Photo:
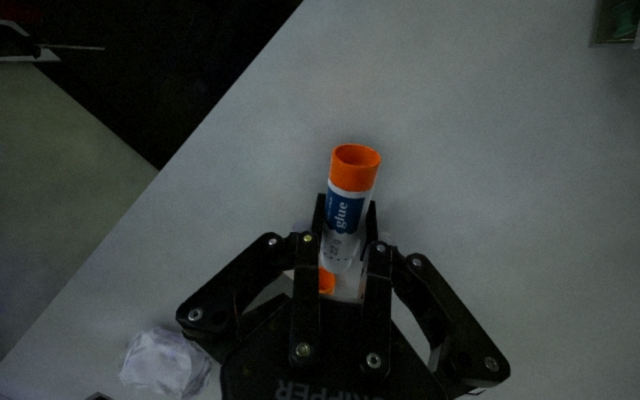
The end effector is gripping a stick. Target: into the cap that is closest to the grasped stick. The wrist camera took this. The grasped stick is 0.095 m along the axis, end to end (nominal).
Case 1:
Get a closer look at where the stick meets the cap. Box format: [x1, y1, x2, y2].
[170, 130, 390, 350]
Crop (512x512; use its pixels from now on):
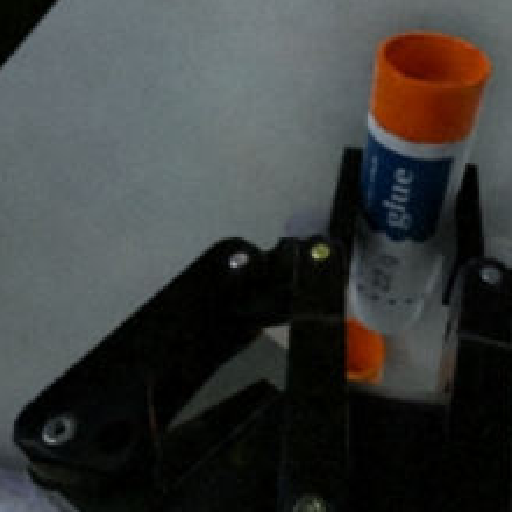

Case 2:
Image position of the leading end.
(384, 308)

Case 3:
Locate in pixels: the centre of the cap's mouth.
(348, 345)

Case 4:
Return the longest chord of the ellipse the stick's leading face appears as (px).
63

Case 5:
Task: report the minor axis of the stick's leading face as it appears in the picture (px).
50

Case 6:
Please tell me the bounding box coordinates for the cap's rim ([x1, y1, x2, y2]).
[315, 320, 382, 373]

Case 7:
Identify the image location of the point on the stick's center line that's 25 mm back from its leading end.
(394, 258)

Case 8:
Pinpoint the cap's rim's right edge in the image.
(382, 352)

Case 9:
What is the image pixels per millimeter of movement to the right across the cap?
2.7

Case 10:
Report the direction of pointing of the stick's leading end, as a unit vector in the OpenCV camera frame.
[-0.09, 0.78, 0.62]

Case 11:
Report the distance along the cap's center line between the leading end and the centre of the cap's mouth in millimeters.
24.9 mm

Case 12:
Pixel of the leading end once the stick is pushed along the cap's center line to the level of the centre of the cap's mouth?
(375, 358)

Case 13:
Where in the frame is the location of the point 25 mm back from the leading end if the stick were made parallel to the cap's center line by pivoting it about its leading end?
(395, 250)

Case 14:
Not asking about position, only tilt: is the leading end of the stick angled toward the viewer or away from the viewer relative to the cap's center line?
Away

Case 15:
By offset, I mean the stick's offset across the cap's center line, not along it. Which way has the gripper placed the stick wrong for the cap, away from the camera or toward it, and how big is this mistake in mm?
Toward the camera, 3.5 mm.

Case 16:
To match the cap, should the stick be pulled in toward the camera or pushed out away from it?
Pushed out

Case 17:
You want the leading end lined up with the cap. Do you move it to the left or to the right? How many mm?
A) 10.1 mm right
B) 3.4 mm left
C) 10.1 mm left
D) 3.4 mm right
C
